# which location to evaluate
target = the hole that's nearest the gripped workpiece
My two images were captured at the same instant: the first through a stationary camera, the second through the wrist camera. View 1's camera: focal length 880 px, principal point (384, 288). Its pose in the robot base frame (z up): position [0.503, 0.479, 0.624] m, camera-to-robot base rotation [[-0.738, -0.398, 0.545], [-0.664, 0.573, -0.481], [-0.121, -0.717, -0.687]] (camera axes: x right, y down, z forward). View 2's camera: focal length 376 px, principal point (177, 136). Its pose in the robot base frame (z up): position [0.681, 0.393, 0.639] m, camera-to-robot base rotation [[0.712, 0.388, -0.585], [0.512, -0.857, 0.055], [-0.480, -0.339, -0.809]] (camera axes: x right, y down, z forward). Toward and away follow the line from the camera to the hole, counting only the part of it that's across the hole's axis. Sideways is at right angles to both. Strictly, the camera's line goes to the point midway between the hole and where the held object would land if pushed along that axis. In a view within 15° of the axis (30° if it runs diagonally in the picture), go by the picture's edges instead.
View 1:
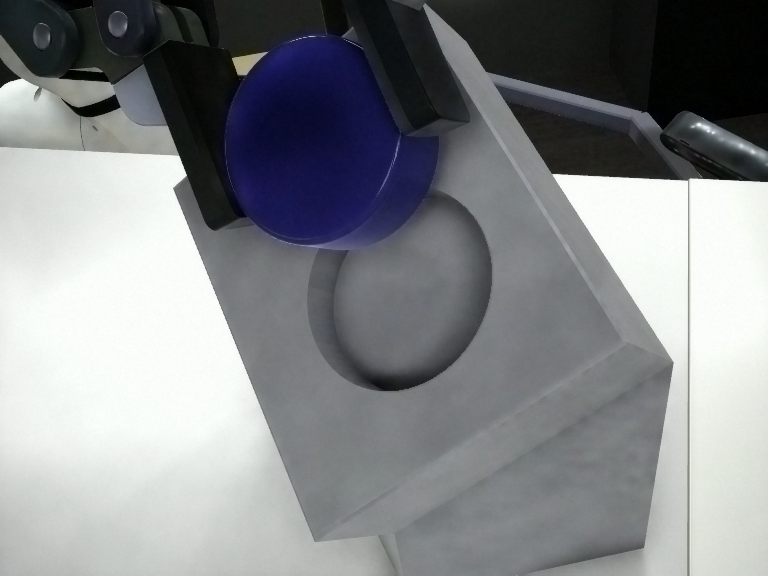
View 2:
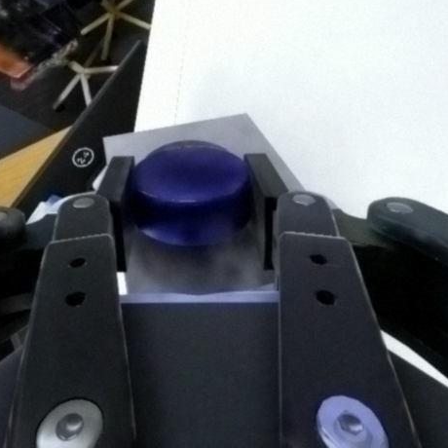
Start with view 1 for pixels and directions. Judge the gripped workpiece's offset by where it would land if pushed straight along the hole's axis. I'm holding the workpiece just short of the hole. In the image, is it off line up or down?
up
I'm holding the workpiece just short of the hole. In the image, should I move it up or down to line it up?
down
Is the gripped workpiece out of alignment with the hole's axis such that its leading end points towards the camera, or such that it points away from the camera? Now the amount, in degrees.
8° away
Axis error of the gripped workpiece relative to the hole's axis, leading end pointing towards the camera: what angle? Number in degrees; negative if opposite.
-8
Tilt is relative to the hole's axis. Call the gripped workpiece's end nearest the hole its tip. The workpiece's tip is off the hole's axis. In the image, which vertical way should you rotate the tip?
Down
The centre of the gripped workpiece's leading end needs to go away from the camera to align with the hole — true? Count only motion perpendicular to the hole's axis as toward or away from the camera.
No
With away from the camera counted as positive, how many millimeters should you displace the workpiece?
-19.8 mm
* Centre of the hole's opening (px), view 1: (394, 286)
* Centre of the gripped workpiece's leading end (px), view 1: (348, 151)
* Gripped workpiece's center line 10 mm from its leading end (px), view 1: (323, 145)
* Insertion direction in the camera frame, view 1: [0.52, 0.18, 0.84]
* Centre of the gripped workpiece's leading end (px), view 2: (191, 209)
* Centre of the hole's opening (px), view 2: (189, 169)
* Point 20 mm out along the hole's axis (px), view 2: (188, 130)
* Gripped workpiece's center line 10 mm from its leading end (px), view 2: (190, 185)
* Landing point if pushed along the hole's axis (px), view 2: (191, 221)
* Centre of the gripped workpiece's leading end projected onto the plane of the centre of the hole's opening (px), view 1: (364, 160)
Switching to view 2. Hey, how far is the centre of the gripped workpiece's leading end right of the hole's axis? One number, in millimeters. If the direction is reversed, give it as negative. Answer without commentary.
+0.3
